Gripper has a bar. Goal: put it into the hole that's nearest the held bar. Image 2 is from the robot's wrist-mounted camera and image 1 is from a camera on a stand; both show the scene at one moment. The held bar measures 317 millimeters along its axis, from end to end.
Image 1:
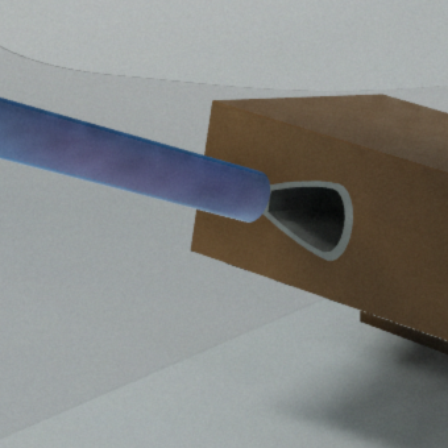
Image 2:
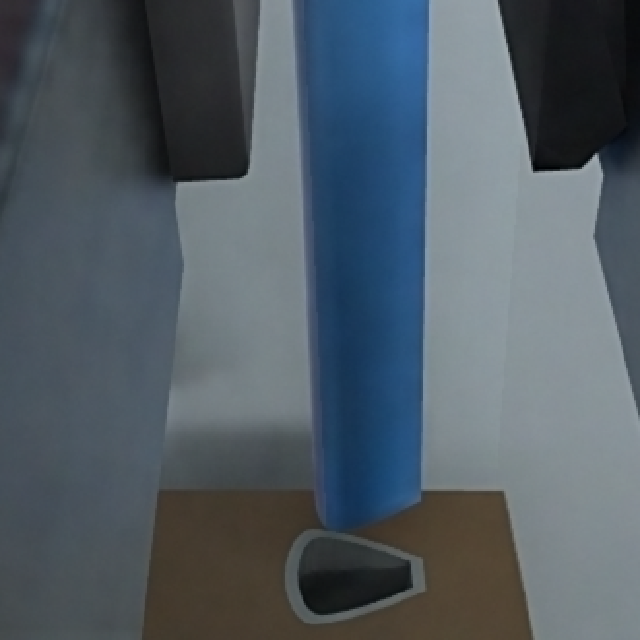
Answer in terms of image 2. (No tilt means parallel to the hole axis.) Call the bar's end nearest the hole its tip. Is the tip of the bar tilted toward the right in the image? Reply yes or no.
yes
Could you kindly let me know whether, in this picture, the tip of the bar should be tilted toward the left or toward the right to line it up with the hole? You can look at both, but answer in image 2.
The tip should be tilted toward the left.
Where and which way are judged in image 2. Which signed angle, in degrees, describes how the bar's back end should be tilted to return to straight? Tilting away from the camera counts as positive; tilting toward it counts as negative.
+14°
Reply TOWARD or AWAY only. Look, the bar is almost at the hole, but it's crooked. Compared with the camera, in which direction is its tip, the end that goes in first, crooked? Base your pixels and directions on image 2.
AWAY
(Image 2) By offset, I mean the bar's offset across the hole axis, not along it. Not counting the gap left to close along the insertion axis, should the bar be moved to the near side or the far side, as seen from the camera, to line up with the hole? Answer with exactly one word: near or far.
far
